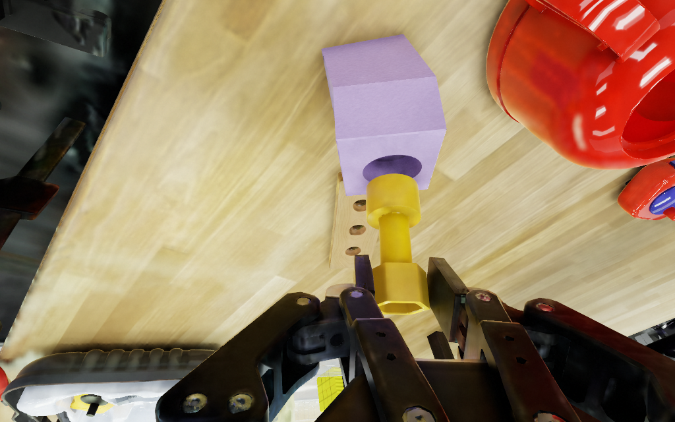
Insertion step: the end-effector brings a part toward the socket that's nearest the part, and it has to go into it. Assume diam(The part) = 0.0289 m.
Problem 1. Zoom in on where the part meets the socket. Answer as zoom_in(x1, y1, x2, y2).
zoom_in(270, 100, 520, 350)
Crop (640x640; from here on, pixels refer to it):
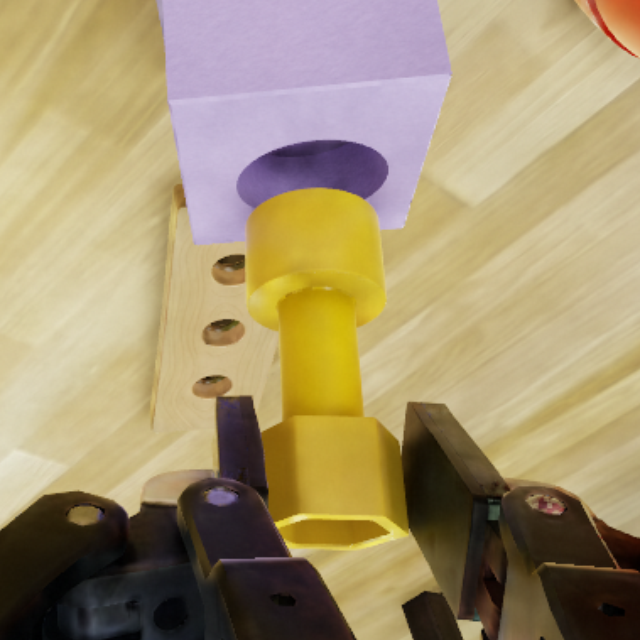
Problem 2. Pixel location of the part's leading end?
[311, 225]
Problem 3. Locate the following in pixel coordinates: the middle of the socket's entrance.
[311, 181]
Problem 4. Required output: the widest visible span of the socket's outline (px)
153 px
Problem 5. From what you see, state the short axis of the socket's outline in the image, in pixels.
74 px
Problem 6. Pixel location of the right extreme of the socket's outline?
[389, 170]
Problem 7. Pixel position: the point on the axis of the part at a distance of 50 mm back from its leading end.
[325, 448]
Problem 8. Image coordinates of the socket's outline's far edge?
[315, 215]
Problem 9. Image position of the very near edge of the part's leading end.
[306, 187]
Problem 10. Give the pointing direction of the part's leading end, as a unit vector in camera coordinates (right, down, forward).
[0.03, -0.87, 0.49]
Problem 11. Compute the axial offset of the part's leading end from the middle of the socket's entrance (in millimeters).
2.1 mm
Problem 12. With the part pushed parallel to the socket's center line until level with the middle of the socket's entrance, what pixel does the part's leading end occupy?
[310, 216]
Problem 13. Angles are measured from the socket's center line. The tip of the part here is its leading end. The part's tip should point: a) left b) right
a
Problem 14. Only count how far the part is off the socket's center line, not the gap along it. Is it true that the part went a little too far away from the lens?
Yes
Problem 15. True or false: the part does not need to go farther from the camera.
True
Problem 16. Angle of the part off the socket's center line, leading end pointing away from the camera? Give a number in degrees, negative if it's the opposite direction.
+7
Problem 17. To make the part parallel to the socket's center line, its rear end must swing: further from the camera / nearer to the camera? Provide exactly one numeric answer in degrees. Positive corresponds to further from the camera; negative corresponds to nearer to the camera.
+7
